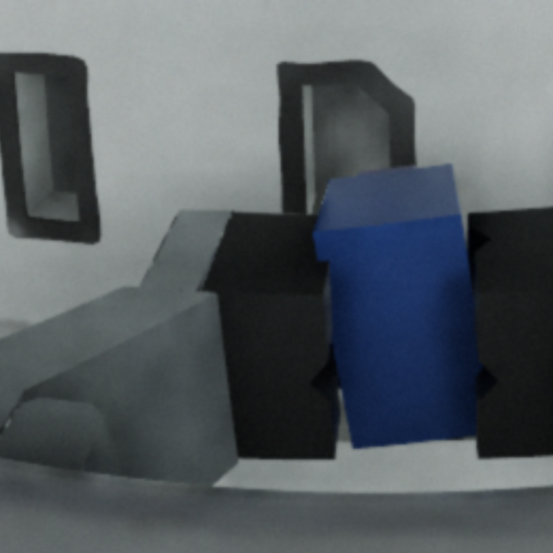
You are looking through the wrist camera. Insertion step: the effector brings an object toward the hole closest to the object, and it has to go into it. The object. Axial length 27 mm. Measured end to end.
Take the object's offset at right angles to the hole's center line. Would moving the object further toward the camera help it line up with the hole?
Yes
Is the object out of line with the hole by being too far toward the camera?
No
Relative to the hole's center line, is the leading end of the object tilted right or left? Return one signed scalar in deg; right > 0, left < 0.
0.7
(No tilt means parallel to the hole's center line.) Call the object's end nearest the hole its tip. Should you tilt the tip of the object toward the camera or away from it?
toward
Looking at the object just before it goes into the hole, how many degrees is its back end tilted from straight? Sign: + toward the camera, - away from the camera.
+4.8°
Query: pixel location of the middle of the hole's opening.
(347, 160)
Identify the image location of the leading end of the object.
(406, 238)
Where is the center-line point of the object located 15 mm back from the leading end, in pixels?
(405, 288)
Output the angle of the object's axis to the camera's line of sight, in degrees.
18.8
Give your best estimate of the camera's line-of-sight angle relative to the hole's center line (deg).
19.3
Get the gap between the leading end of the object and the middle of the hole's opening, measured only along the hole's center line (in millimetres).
8.8
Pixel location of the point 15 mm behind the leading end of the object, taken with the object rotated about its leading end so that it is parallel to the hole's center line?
(406, 299)
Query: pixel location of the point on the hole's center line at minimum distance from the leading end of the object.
(342, 186)
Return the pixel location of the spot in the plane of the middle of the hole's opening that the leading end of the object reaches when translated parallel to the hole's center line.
(405, 209)
